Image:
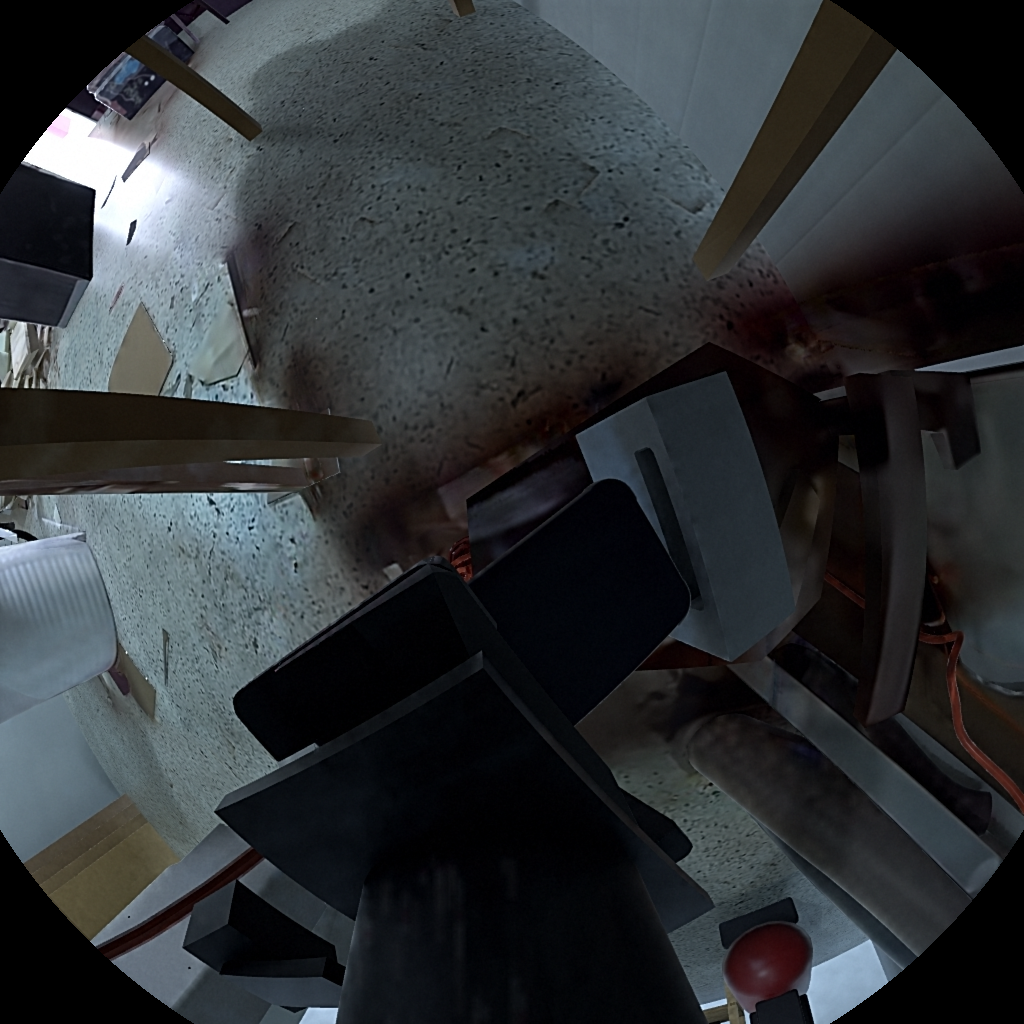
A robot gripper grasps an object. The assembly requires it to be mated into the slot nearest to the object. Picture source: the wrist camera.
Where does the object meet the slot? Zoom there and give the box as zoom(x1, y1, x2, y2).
zoom(390, 370, 770, 750)
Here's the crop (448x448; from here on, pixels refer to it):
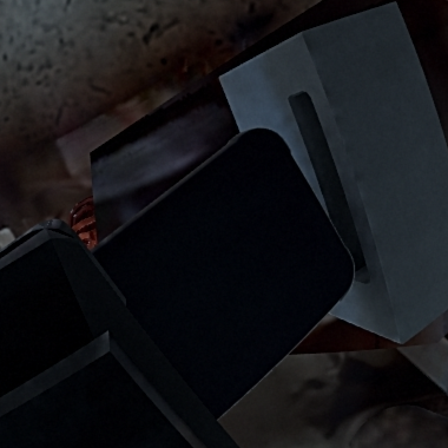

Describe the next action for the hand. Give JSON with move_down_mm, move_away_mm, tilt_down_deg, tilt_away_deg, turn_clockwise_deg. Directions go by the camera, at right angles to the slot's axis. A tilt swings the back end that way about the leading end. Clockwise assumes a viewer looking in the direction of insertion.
{"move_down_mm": 0.0, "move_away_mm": -0.3, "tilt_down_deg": -14, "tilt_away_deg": 3, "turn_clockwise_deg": 0}
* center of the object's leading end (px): (314, 200)
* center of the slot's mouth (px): (332, 191)
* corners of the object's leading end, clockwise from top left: (265, 133), (281, 129), (358, 264), (341, 262)
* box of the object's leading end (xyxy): [265, 129, 358, 264]
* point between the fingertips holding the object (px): (111, 379)
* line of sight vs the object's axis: 59°
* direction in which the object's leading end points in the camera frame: [0.77, -0.56, 0.30]
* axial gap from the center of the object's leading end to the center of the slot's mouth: 9.5 mm
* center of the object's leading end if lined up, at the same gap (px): (314, 200)
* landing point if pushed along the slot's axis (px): (331, 191)
